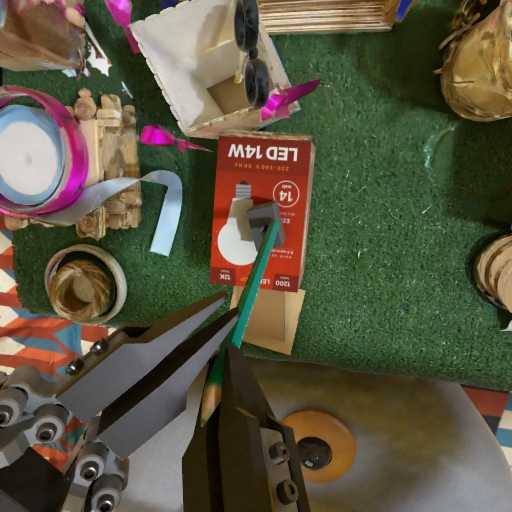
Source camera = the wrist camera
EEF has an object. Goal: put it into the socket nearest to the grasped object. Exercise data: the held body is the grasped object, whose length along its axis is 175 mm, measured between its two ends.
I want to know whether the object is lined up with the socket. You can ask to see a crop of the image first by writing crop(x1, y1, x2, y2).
crop(220, 170, 320, 270)
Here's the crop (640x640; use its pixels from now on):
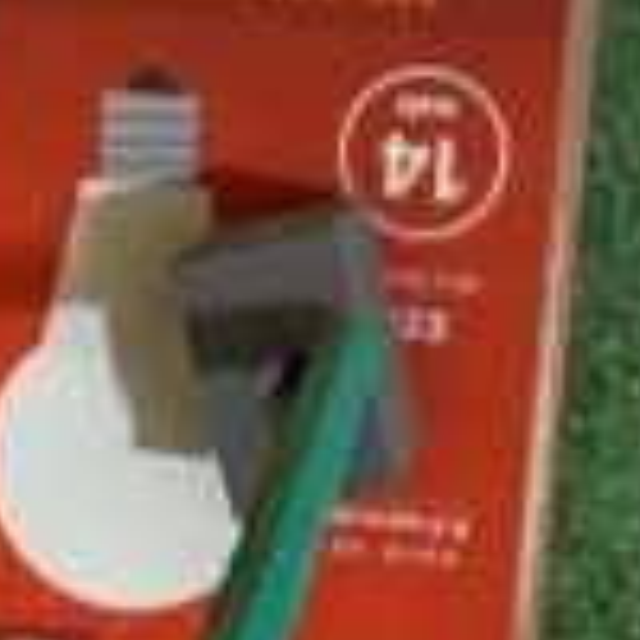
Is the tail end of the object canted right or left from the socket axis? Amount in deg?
0°
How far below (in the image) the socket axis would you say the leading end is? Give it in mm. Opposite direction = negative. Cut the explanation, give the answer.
-6.8
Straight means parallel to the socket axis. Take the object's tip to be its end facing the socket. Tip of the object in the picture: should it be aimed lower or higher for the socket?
lower
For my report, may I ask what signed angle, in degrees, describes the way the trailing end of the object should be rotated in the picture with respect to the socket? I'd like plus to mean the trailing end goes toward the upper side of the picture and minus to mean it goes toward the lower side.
+10°
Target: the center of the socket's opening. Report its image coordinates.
x=296, y=397
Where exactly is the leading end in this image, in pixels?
x=347, y=350
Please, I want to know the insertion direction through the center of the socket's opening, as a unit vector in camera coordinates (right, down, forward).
[0.18, -0.25, 0.95]
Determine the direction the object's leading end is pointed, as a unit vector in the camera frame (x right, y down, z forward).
[0.17, -0.42, 0.89]
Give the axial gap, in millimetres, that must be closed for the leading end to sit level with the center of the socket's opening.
Unclear when looking along the axis: about 0 to 24 mm. A side view would help.
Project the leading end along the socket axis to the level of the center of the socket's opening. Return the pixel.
x=356, y=338
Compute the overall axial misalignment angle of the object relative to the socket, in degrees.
10
